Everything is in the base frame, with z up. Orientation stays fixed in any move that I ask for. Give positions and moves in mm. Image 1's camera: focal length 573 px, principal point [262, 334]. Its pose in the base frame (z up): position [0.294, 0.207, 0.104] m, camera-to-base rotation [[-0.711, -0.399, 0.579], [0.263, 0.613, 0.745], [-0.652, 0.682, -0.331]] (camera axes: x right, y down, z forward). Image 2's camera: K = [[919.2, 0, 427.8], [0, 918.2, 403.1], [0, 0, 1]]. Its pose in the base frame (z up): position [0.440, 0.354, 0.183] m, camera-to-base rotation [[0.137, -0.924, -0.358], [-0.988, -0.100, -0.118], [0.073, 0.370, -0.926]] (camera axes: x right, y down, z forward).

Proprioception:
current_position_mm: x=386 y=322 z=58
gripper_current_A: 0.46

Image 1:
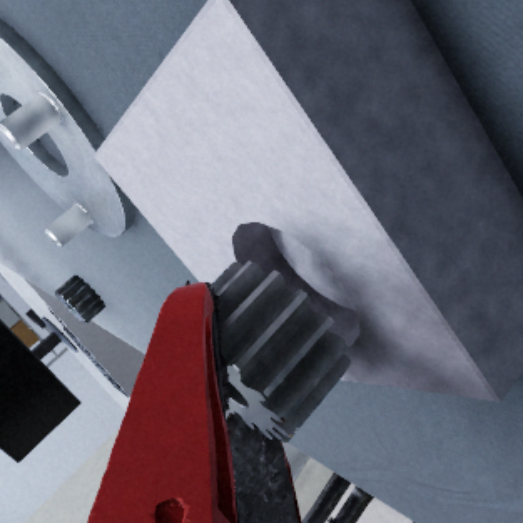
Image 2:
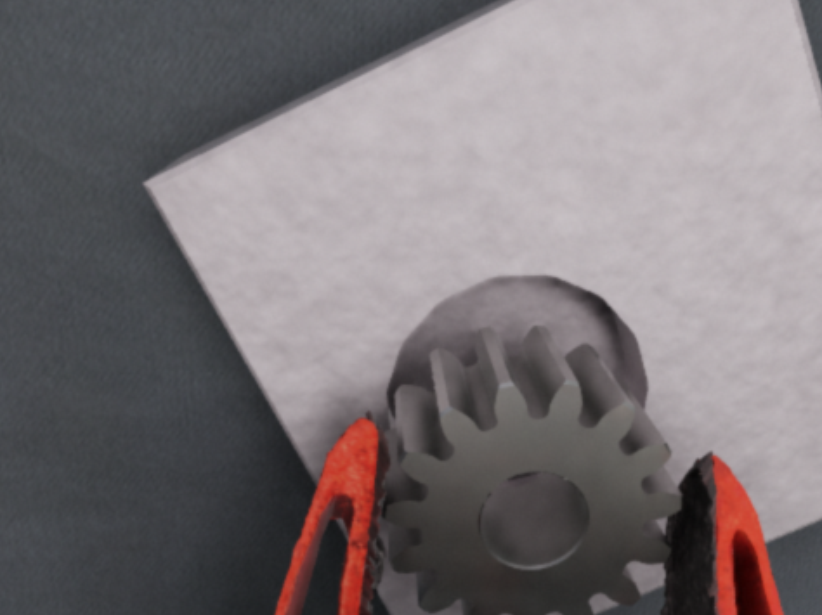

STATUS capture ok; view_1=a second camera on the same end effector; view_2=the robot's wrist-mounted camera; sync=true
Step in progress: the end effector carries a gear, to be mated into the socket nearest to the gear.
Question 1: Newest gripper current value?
0.46 A
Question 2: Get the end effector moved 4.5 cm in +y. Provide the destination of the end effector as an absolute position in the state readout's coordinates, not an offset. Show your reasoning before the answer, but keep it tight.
Now at x=386 y=322 z=58
Move by x=0 y=45 z=0
x: 386 + 0 = 386
y: 322 + 45 = 367
z: 58 + 0 = 58
Answer: x=386 y=367 z=58
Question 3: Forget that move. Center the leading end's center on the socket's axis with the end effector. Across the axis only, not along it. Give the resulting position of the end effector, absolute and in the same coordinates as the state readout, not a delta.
x=391 y=320 z=58
